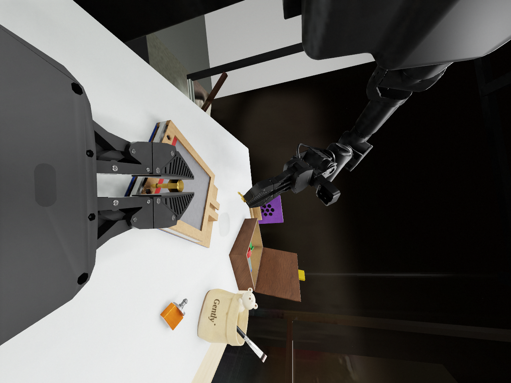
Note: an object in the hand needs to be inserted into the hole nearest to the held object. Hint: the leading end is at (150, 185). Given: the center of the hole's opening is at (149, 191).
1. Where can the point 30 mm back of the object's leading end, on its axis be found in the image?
(175, 185)
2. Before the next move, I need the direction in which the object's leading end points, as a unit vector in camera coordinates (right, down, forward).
[-1.00, 0.00, 0.03]
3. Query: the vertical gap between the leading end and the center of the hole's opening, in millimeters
1.1 mm
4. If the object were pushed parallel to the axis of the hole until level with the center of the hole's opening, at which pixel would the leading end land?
(150, 185)
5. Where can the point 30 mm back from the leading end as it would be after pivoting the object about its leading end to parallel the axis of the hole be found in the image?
(172, 183)
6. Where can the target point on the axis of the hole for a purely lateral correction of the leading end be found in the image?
(149, 191)
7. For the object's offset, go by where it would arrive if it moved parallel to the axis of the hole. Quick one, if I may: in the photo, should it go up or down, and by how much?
Down, 6.6 mm
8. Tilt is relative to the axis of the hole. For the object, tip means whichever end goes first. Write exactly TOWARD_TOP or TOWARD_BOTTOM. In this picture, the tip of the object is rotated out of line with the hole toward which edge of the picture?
TOWARD_TOP
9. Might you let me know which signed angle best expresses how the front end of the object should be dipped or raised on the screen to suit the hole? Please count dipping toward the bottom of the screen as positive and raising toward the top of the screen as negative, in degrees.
+7°
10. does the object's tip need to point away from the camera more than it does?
yes
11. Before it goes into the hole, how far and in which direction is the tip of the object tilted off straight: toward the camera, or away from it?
10° toward the camera
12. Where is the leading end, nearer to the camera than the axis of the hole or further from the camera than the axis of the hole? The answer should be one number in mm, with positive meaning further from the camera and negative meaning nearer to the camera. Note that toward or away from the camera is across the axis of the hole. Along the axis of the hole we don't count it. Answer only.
+2.7
